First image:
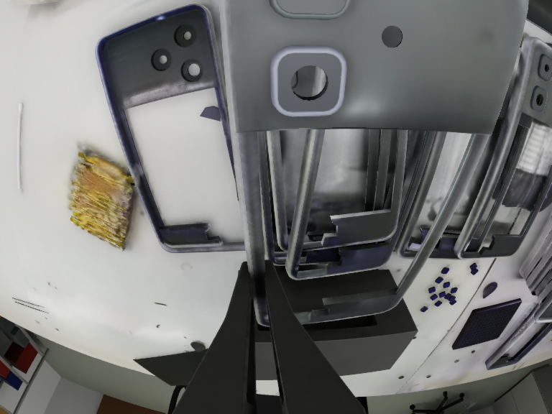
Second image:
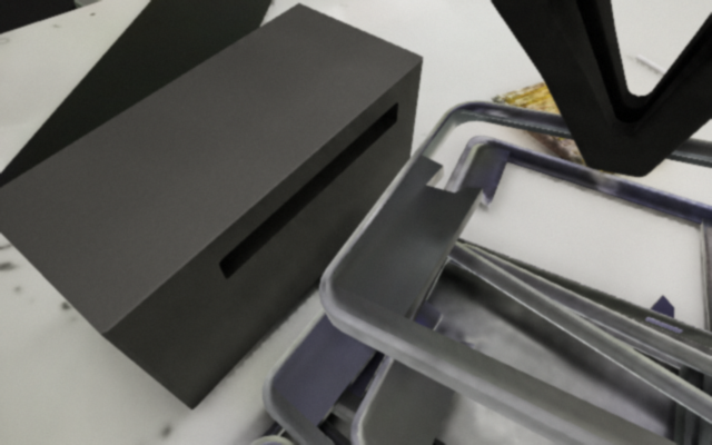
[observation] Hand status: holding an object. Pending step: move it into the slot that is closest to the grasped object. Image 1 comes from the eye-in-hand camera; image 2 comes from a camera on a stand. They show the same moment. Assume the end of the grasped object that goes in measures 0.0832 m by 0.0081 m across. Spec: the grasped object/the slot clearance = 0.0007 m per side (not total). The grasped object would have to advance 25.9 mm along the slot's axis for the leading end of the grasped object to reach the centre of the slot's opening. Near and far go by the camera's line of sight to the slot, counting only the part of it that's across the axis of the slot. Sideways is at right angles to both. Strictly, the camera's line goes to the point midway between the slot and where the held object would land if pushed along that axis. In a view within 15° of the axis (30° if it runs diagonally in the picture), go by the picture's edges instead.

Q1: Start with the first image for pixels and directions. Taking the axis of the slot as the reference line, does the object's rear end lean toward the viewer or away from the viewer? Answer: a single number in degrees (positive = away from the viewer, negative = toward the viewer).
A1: -13
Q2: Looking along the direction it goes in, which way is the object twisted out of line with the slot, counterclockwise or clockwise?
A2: It's twisted 2° counterclockwise out of line.
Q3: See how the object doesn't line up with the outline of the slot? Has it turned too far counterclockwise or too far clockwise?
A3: counterclockwise
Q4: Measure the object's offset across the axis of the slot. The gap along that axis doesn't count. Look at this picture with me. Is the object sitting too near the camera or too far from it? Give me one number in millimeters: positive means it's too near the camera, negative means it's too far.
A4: +12.2 mm
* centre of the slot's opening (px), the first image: [319, 324]
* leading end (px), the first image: [327, 315]
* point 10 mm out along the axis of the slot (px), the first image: [322, 315]
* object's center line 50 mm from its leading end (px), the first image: [343, 269]
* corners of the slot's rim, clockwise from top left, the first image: [257, 319], [374, 314], [378, 325], [257, 330]
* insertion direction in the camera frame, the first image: [-0.07, 0.85, 0.51]
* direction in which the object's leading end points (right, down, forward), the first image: [0.01, 0.72, 0.69]
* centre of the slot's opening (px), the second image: [321, 180]
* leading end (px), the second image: [393, 190]
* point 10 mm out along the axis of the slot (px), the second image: [345, 195]
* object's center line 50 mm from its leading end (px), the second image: [583, 249]
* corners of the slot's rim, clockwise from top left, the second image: [217, 262], [398, 100], [396, 121], [226, 280]
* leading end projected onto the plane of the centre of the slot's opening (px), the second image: [322, 149]
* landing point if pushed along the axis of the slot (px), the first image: [320, 339]
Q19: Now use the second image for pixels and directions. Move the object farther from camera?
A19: Yes
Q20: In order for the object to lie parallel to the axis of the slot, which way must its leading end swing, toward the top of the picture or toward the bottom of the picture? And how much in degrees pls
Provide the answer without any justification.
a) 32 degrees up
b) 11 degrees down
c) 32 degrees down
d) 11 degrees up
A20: d
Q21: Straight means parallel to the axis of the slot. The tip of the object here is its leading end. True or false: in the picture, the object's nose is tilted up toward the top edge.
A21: False
